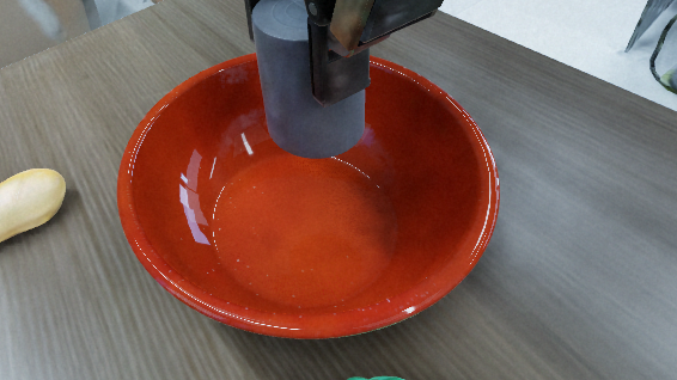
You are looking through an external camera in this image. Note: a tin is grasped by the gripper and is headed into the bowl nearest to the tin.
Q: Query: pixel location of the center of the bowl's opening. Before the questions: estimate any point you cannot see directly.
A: [291, 148]
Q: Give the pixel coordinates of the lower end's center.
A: [315, 123]
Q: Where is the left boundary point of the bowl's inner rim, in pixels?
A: [131, 157]
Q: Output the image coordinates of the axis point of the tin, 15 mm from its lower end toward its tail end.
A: [313, 98]
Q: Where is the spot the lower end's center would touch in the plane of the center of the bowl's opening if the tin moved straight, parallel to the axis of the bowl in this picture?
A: [315, 131]
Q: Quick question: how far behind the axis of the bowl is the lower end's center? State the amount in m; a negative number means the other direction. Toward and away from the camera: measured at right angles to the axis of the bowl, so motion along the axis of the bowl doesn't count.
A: +0.0094
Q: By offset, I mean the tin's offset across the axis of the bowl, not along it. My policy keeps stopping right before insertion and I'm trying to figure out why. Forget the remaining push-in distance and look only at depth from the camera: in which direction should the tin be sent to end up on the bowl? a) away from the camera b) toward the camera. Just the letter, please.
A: b
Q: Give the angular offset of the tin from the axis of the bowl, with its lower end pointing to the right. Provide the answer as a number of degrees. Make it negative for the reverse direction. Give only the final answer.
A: -0.6
